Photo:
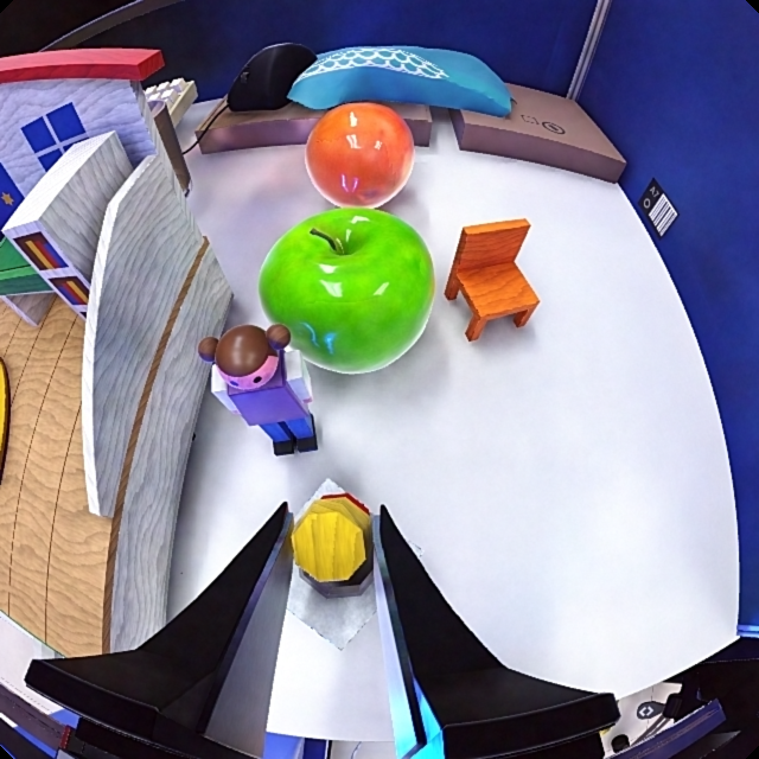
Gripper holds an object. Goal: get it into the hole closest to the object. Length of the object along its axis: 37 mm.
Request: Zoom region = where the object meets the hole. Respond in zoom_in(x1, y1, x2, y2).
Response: zoom_in(230, 430, 470, 670)
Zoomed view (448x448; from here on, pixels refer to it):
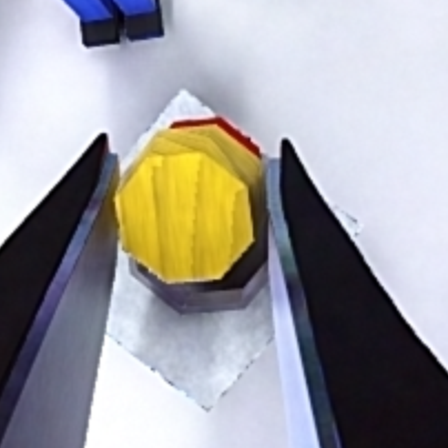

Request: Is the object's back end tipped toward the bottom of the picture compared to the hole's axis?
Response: Yes

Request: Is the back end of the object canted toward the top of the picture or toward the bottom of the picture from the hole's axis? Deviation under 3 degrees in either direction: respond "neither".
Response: Down

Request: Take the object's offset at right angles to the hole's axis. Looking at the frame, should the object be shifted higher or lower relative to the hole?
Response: Lower

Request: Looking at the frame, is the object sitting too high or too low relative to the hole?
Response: Too high

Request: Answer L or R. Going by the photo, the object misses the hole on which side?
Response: R

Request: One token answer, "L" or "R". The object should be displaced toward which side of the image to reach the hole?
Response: L
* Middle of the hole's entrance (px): x=203, y=237
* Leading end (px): x=205, y=173
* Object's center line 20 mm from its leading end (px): x=195, y=194
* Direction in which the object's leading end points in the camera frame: [-0.03, 0.22, 0.98]
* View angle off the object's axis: 11 degrees
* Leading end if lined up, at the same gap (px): x=201, y=239
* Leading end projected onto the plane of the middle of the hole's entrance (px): x=207, y=173
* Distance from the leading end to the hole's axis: 12.8 mm
